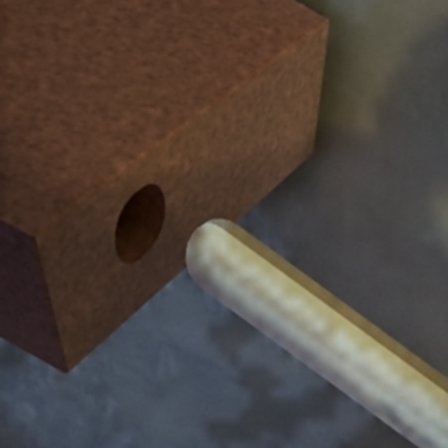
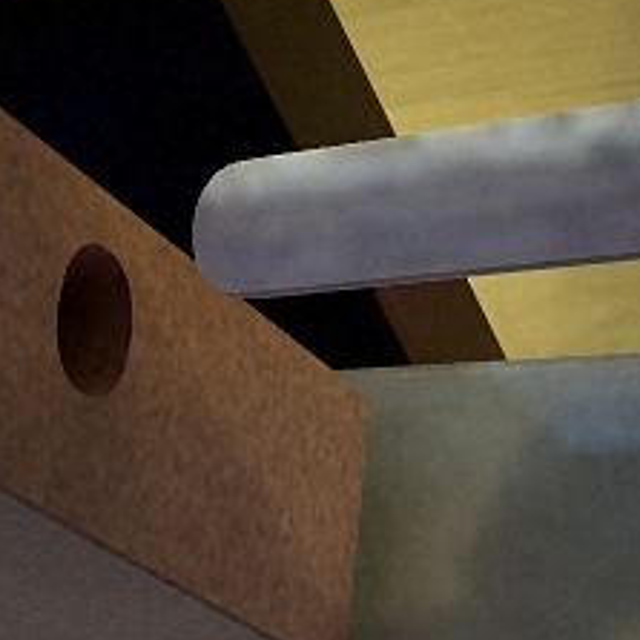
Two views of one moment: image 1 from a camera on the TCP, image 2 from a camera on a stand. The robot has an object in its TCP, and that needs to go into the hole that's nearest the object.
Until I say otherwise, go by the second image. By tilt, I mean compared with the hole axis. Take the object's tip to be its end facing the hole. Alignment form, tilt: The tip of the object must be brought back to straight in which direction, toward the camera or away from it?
The tip must be brought back 6° toward the camera.
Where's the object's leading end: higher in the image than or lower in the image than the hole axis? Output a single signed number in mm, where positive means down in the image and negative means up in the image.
-6.1
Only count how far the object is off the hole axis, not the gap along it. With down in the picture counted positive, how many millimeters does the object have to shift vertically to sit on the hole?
6.1 mm
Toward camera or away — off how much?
0.8 mm away from the camera.
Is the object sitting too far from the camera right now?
Yes
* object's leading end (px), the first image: [197, 241]
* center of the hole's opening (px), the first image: [140, 224]
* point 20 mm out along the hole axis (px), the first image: [258, 291]
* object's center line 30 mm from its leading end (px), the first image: [370, 363]
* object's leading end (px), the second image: [208, 234]
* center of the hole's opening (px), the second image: [95, 321]
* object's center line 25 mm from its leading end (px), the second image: [485, 199]
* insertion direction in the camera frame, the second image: [-0.83, 0.09, 0.55]
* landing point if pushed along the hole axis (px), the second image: [93, 247]
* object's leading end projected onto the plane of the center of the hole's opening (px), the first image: [128, 201]
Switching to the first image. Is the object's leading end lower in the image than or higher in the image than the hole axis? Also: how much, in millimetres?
higher, 2.0 mm
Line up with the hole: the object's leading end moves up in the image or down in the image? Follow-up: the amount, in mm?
down, 2.0 mm
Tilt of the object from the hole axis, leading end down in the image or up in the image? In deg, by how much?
up, 6°
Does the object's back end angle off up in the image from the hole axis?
no
